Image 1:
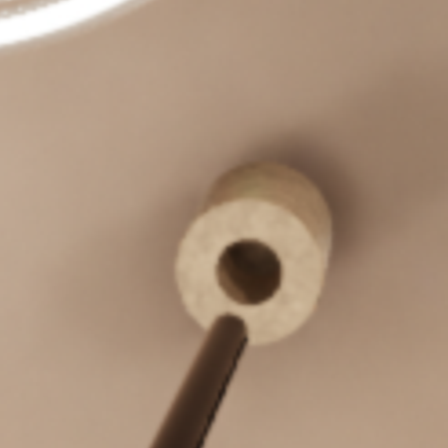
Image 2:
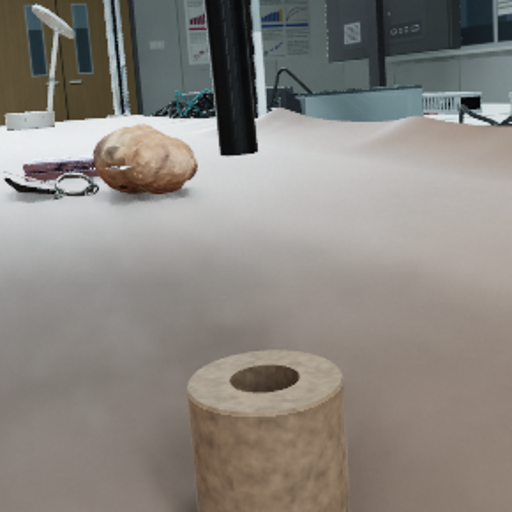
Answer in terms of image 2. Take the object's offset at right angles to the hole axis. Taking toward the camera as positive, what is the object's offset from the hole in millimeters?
-1 mm
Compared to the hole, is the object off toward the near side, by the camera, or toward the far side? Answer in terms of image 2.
Toward the far side, 1 mm.
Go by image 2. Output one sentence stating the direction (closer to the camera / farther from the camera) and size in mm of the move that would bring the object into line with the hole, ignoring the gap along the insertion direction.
Move it 1 mm closer to the camera.
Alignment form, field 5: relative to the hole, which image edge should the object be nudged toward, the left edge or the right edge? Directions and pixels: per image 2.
Right edge
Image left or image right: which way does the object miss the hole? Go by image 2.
Image left
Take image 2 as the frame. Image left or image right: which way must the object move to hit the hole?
Image right
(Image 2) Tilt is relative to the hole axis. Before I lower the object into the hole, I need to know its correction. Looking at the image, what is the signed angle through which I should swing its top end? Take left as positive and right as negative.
-2°
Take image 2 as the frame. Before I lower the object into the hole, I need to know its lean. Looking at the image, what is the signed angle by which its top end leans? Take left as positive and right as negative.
2°
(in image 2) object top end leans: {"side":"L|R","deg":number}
{"side":"L","deg":2}
